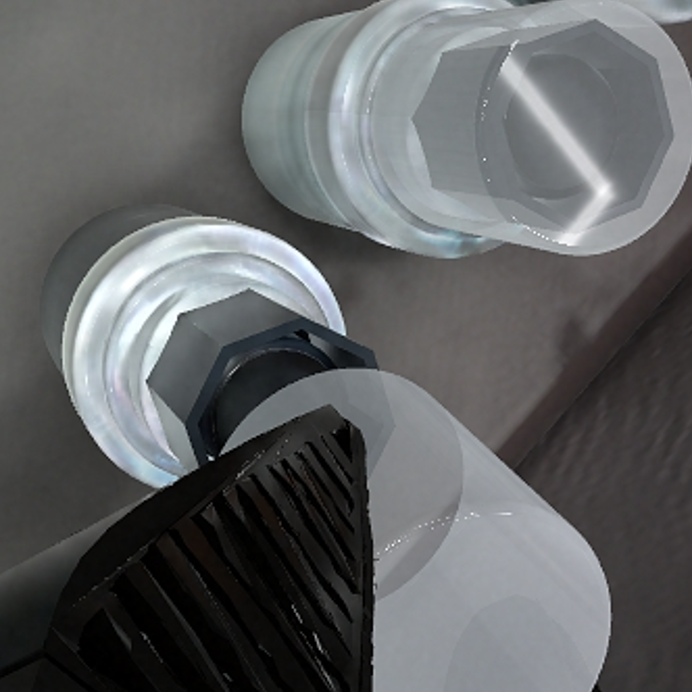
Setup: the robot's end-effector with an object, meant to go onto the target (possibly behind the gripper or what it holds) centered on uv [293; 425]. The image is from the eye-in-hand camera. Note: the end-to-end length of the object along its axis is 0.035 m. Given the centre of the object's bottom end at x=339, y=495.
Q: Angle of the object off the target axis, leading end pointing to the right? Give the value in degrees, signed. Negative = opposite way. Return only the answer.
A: 1
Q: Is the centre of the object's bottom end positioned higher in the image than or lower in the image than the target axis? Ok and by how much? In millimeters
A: 7 mm lower
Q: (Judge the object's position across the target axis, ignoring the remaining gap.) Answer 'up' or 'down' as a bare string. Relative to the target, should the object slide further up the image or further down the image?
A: up
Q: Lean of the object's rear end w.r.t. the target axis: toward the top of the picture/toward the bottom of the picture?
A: down
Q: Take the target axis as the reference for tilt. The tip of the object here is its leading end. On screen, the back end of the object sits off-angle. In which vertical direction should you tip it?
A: Up
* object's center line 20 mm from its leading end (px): x=402, y=580
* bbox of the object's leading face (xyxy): [206, 368, 463, 616]
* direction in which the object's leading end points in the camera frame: [-0.37, -0.31, 0.88]
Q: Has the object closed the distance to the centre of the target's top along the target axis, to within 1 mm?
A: no
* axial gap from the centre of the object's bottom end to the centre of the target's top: 6 mm
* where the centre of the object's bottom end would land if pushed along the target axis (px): x=322, y=480
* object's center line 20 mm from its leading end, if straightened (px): x=405, y=554
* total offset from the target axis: 8 mm
